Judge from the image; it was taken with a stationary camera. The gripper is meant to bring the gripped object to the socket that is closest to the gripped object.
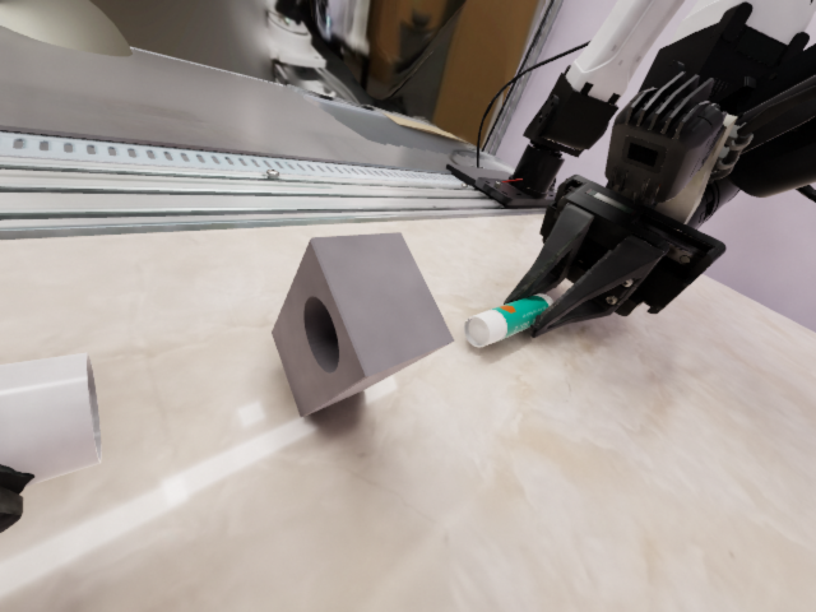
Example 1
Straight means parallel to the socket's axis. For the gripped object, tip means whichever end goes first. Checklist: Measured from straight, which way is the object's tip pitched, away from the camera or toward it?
The tip is pitched 7° away from the camera.
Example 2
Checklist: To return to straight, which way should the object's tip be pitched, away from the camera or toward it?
The tip should be pitched 7° toward the camera.
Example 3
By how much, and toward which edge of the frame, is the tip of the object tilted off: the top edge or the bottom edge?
5° toward the bottom edge
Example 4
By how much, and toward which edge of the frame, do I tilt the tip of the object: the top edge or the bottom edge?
5° toward the top edge
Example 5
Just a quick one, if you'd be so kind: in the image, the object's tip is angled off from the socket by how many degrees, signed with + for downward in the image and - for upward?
+5°
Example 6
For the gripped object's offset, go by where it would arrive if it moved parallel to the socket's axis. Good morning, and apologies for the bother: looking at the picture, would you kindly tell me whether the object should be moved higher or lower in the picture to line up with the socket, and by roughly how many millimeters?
Higher, by 2 mm
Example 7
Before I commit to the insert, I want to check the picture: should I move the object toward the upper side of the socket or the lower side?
Move it toward the upper side in the picture.
